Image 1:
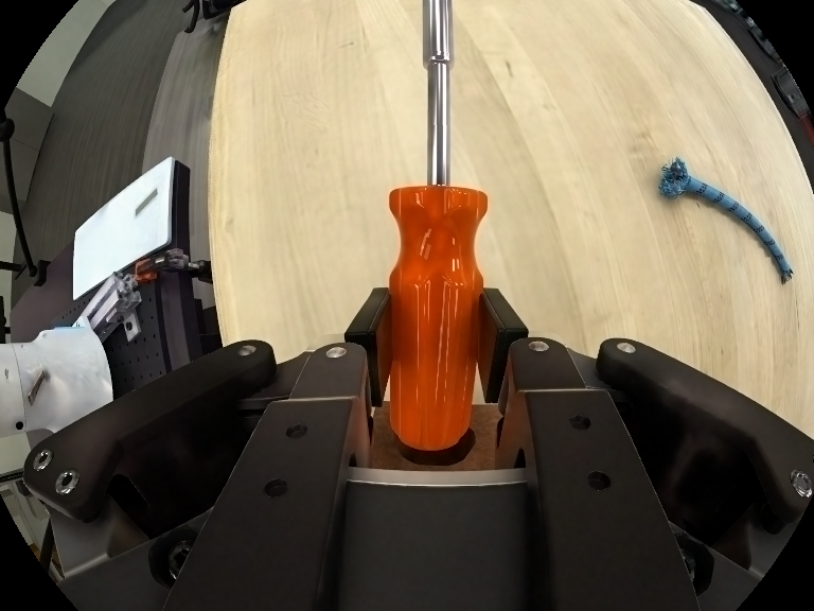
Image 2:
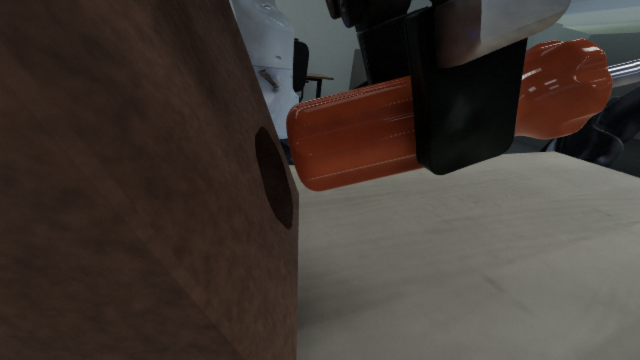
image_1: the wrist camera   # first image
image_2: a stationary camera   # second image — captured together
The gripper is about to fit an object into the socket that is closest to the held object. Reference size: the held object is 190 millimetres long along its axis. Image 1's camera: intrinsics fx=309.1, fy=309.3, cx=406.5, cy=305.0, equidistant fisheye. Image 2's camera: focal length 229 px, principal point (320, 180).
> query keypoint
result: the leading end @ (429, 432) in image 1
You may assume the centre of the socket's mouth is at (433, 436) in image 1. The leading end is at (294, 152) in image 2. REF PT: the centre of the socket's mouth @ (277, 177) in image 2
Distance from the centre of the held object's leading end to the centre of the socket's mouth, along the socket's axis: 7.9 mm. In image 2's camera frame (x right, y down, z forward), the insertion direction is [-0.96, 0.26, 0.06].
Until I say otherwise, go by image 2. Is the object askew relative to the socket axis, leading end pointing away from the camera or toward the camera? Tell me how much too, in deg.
toward, 1°
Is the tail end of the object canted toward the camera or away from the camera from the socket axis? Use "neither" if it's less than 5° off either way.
neither
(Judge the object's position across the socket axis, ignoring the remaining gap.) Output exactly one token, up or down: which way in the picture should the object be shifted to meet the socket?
down
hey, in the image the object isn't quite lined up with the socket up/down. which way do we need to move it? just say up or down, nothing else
down
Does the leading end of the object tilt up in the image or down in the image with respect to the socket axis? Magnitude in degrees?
up, 2°
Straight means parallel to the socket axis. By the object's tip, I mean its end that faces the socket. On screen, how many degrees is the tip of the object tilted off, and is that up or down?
2°, up
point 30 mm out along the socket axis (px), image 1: (438, 374)
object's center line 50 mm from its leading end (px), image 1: (435, 305)
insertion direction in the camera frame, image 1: [-0.02, 0.95, 0.30]
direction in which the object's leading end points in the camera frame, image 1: [-0.01, 0.96, 0.27]
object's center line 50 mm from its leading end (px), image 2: (446, 115)
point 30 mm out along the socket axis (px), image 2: (365, 154)
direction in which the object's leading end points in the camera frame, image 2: [-0.97, 0.23, 0.03]
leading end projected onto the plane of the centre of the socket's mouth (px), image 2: (271, 158)
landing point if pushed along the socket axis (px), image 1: (428, 446)
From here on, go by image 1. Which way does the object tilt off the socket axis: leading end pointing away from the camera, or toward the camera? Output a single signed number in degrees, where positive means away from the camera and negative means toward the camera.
-2
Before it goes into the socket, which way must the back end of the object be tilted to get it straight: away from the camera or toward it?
The back end must be tilted 2° toward the camera.
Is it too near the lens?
Yes
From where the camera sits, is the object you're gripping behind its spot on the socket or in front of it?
In front
